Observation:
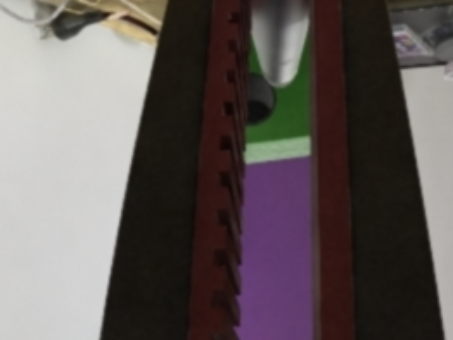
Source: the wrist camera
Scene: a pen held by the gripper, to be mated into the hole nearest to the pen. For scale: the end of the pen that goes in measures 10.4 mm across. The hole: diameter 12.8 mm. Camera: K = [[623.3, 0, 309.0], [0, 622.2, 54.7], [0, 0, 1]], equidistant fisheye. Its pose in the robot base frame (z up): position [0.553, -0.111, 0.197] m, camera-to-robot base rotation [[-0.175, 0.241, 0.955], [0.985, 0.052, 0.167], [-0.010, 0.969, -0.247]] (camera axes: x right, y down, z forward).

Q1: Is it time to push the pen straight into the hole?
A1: Not yet. Move the pen 7.9 mm left and 3.8 mm down in the image. Then push it straight in.
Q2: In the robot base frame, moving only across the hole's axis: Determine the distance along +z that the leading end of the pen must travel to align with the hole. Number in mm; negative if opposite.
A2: 3.9
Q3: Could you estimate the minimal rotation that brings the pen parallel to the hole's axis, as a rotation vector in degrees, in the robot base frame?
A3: [0, 1, -1]
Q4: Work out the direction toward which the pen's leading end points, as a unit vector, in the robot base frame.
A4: [0.99, 0.13, 0.02]
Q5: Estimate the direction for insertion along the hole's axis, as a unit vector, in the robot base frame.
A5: [0.99, 0.12, 0.00]
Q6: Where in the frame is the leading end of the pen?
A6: (279, 73)
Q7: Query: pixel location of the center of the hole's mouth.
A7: (248, 99)
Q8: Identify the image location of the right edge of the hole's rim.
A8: (273, 99)
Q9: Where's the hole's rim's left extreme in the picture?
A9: (224, 98)
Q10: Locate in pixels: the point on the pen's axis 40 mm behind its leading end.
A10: (278, 21)
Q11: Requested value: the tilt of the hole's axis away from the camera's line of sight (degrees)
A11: 10.5°
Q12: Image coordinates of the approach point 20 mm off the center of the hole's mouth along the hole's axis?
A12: (245, 83)
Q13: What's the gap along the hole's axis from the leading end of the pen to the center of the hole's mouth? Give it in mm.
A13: Hard to tell when looking along the axis: roughly 0 to 17 mm. A look from the side would settle it.
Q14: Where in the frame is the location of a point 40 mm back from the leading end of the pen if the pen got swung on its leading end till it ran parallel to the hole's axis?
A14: (281, 25)
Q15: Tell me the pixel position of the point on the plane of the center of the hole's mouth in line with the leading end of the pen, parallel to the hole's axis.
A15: (278, 85)
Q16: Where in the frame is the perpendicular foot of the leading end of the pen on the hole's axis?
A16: (246, 88)
